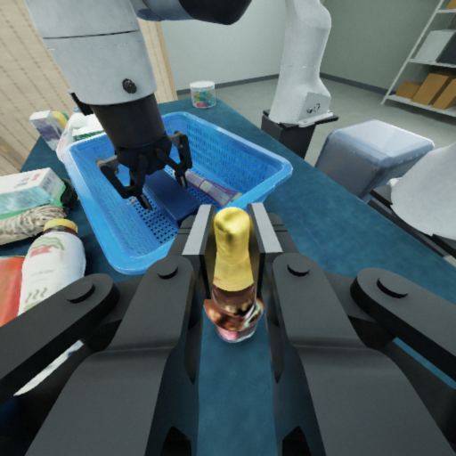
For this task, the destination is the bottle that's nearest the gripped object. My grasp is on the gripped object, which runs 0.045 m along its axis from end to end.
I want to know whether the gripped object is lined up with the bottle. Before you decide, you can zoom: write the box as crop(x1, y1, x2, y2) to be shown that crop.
crop(170, 190, 320, 340)
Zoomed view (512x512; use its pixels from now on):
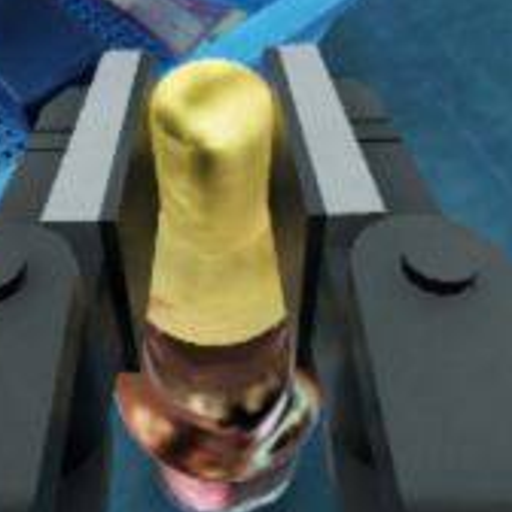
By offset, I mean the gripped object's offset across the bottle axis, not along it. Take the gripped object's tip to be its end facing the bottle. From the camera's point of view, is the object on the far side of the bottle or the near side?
The far side
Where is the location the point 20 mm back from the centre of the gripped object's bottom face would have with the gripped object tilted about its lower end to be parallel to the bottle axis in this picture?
(212, 199)
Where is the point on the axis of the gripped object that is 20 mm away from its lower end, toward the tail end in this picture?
(213, 200)
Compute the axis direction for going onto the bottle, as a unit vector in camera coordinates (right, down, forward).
[0.04, 0.61, 0.79]
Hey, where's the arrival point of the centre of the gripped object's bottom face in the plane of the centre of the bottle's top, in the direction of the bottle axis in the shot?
(214, 278)
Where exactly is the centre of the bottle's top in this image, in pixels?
(215, 302)
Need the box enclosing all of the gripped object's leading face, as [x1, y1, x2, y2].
[121, 175, 306, 347]
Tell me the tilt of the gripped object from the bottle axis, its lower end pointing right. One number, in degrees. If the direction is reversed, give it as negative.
0
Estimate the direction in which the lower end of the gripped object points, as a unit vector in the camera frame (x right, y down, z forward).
[0.03, 0.60, 0.80]
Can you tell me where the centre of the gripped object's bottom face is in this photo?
(214, 252)
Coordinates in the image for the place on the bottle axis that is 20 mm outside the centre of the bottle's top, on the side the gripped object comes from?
(214, 260)
